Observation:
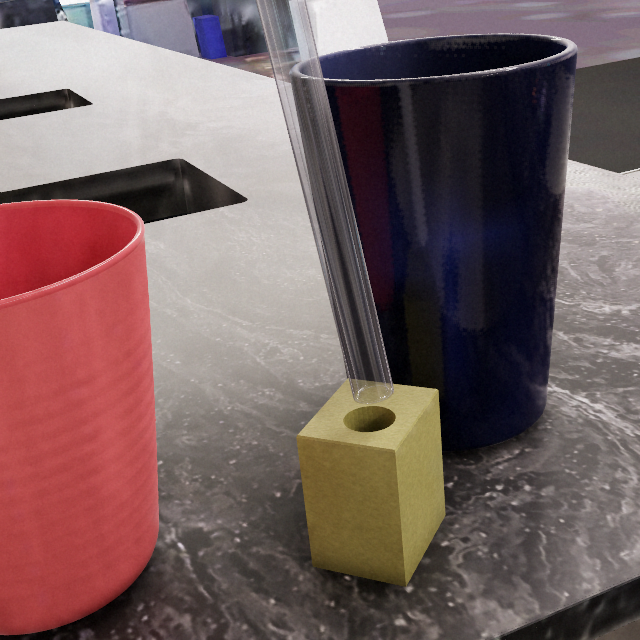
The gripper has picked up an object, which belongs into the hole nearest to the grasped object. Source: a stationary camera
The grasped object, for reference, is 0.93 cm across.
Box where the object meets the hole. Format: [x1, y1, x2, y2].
[230, 270, 460, 500]
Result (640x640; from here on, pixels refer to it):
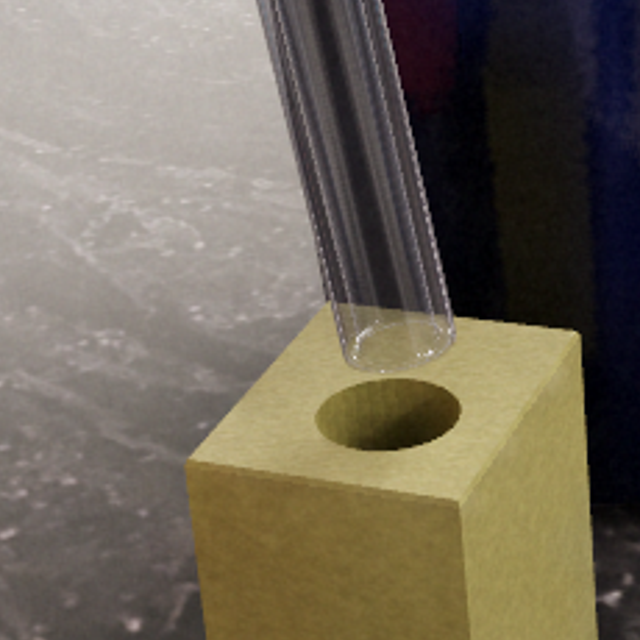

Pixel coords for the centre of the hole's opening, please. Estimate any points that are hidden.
[388, 414]

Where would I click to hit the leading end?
[400, 345]

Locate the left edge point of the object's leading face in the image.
[343, 356]

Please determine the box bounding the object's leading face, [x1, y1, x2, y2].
[343, 316, 456, 374]

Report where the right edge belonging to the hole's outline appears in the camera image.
[461, 407]

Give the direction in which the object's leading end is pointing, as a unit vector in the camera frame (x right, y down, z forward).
[0.23, 0.90, 0.38]

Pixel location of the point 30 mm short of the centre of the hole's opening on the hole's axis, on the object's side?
[358, 81]

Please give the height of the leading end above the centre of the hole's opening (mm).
8.6 mm

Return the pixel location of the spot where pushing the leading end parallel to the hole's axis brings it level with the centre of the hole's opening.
[408, 438]

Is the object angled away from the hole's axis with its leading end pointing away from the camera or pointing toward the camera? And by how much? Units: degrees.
0°

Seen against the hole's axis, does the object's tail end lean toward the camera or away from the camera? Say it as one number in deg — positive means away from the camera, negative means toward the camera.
0

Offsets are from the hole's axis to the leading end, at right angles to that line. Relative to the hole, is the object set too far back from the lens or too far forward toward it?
Too far forward toward the lens, 4.4 mm.

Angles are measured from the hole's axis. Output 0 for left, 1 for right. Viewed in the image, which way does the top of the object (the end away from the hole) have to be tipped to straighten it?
1

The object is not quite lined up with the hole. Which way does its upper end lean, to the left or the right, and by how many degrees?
To the left, 7°

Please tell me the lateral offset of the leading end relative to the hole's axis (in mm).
4.6 mm
